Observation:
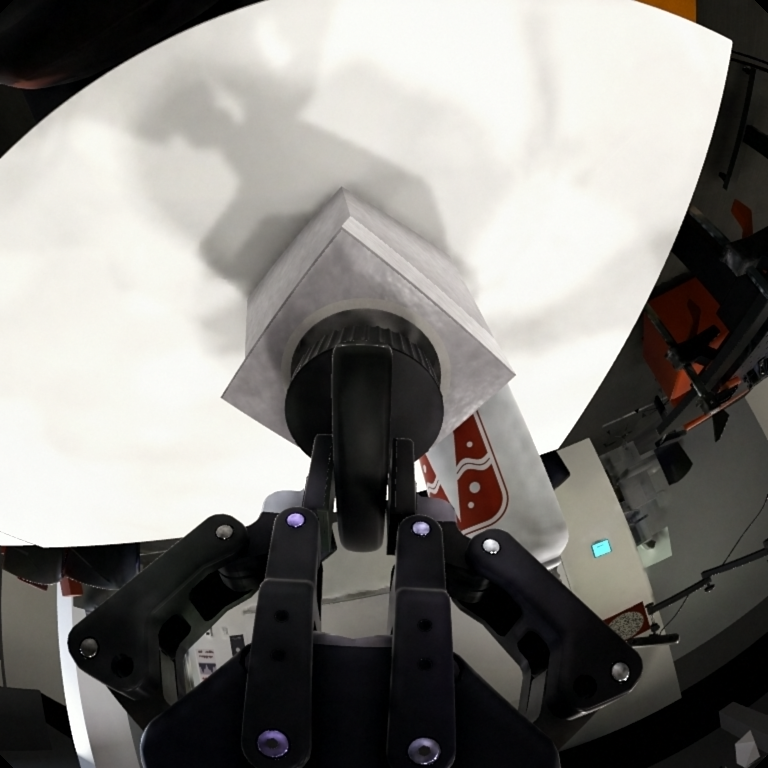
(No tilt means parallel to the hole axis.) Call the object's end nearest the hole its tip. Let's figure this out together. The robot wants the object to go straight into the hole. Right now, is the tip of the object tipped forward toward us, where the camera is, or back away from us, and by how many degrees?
Back away from us, 3 degrees.
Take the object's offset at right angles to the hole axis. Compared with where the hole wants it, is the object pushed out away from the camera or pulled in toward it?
Pushed out
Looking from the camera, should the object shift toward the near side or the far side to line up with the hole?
Near side
